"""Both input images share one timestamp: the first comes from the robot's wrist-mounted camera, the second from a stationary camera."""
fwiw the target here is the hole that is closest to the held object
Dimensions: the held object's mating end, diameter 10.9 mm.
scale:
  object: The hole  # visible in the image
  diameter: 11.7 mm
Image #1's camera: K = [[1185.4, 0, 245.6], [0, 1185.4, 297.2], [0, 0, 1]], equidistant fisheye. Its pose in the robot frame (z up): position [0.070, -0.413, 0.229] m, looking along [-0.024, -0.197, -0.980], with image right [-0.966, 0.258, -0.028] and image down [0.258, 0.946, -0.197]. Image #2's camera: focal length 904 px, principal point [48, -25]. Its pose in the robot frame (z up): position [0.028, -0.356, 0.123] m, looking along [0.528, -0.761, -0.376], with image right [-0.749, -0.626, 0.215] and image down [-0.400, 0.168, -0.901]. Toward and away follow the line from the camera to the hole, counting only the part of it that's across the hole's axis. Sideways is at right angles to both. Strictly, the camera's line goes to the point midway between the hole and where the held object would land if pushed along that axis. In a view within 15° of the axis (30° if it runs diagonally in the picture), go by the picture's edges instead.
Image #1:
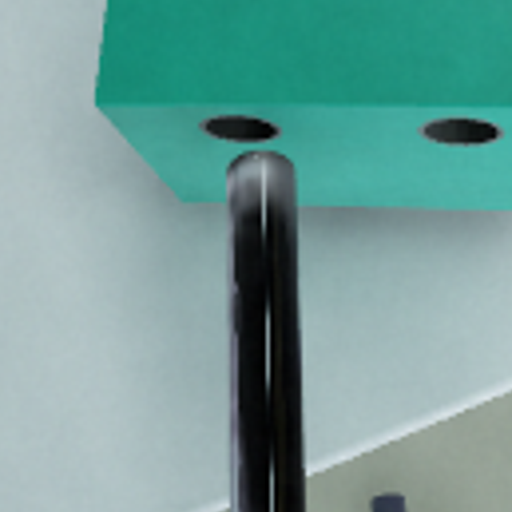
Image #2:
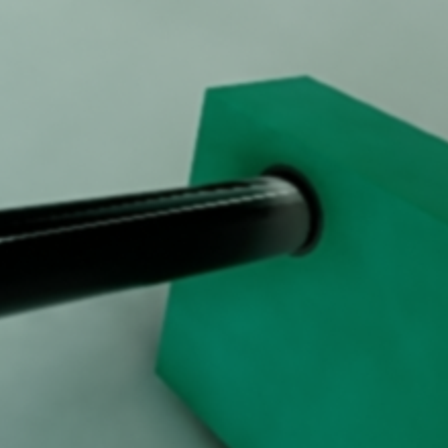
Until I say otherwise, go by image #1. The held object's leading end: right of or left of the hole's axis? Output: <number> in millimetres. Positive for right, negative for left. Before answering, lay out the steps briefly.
Leading end at [260, 161], hole at [240, 129]
Gap along the axis ≈ 6.4 mm
Pushed straight in, it lands at [263, 123]
Its miss has a component of 22.4 px right
Scale that way ≈ 6.22 px/mm
Offset = 22.4 / 6.22 = 3.6 mm
Final answer: 3.6

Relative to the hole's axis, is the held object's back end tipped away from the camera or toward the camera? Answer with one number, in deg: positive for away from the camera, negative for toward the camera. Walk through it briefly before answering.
If it were straight, the held object would be seen about 72° from end-on
It's seen about 63° from end-on
Its back end leans 72 - 63 = 9° toward the camera, so its leading end points away from the camera
Final answer: -9

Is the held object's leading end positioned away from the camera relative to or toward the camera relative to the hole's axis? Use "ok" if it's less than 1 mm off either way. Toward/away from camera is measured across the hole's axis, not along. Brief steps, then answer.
Image #1: leading end at [260, 161], hole at [240, 129]
Image #2: leading end at [281, 214], hole at [286, 210]
Let g be the gap along the axis, d the offset away from image #1's camera, and s the offset to the right in image #1
s ≈ 3.6 mm
In image #1 it looks 4.8 mm out along the axis: 0.94 g + 0.33 d = 4.8
In image #2 it looks 0.4 mm across the axis (down is positive): 0.64 d + 0.77 s = 0.4
Solving: g = 6.4 mm, d = -3.7 mm
Final answer: toward

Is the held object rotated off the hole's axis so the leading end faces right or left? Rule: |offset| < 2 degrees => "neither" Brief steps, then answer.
Leading end at [260, 161]
50 mm back along its center line: [266, 474]
If it were straight, that would be at [236, 480]
The difference has a component of 29.0 px right
At about 6.81 px/mm, that's 29.0 / 6.81 = 4.3 mm
Its back end leans asin(4.3 / 50) = 5° that way, so its leading end points left
Final answer: left

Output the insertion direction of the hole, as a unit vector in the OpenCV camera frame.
[0.08, -0.98, 0.19]

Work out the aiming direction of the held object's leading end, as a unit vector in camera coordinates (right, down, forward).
[-0.01, -0.94, 0.35]

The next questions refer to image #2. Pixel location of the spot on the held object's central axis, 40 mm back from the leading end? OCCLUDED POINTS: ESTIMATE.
[79, 249]

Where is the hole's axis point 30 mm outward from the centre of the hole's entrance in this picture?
[129, 248]

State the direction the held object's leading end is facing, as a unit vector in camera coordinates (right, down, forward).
[0.74, 0.08, 0.66]

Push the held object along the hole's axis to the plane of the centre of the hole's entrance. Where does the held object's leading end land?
[312, 207]

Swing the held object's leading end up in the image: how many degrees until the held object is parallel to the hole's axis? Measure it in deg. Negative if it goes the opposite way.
2

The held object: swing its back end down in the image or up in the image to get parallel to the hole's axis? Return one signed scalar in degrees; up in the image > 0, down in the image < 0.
-2
